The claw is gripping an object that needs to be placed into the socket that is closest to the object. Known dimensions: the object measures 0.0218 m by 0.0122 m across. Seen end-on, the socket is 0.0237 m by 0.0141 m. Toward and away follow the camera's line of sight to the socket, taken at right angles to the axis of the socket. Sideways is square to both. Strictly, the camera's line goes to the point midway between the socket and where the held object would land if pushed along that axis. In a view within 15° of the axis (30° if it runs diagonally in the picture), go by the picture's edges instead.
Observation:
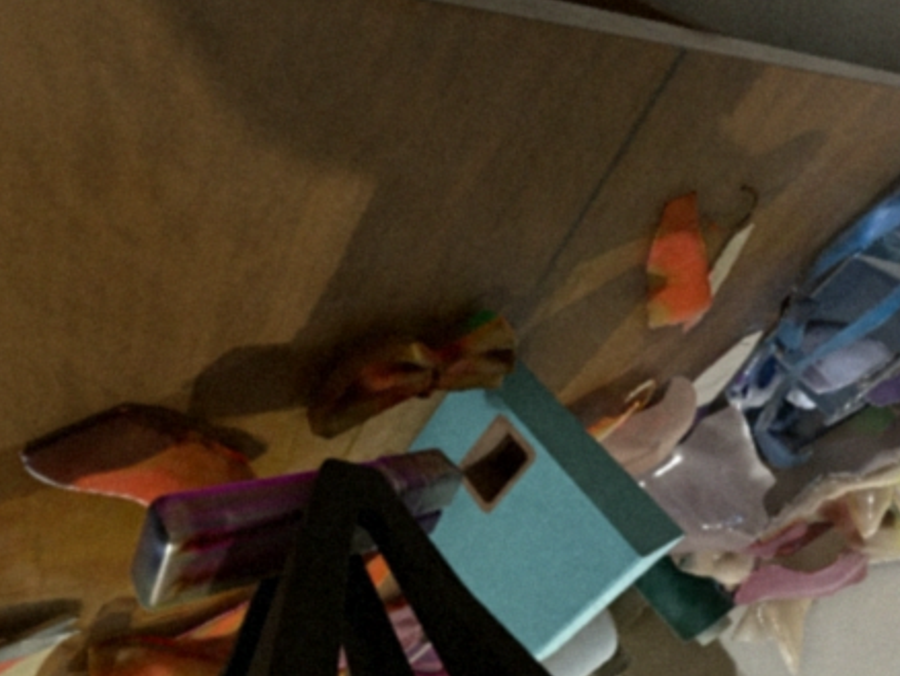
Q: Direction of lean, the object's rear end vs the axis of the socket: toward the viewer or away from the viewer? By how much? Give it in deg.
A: away, 1°
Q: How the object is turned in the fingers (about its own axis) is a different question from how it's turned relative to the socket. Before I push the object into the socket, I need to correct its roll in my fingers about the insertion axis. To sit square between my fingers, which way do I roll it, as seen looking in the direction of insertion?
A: Clockwise
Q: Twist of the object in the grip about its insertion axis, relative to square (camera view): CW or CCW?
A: CCW
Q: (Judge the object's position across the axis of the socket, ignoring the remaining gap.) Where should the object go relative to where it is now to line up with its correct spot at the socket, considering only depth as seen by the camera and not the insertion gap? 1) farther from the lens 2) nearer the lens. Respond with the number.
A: 1
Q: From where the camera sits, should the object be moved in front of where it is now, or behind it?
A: behind
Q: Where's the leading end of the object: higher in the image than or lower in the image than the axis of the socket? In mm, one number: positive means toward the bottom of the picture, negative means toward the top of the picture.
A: 2.8
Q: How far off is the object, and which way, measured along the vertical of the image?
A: 2.8 mm toward the bottom
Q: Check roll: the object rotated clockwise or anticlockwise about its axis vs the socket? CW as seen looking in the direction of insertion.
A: anticlockwise
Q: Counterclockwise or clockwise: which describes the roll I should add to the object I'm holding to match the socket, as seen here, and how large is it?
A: Clockwise, 11°.
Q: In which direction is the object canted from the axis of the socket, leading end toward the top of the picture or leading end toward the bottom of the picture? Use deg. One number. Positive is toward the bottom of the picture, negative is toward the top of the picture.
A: 2
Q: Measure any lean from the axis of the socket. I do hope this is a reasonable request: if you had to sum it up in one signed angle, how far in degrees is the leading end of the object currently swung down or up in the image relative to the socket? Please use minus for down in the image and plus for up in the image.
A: -2°
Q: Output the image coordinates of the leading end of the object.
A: (439, 489)
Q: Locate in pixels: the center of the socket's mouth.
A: (493, 463)
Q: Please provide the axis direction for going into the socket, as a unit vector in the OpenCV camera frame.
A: [0.76, 0.04, 0.64]
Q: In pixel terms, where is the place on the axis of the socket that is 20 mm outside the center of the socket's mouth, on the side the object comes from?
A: (451, 475)
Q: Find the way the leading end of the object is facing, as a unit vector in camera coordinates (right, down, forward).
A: [0.78, 0.06, 0.62]
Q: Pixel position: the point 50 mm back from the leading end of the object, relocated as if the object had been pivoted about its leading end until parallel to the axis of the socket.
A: (289, 531)
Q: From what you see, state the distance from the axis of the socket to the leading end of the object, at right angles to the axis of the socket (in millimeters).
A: 3.9 mm
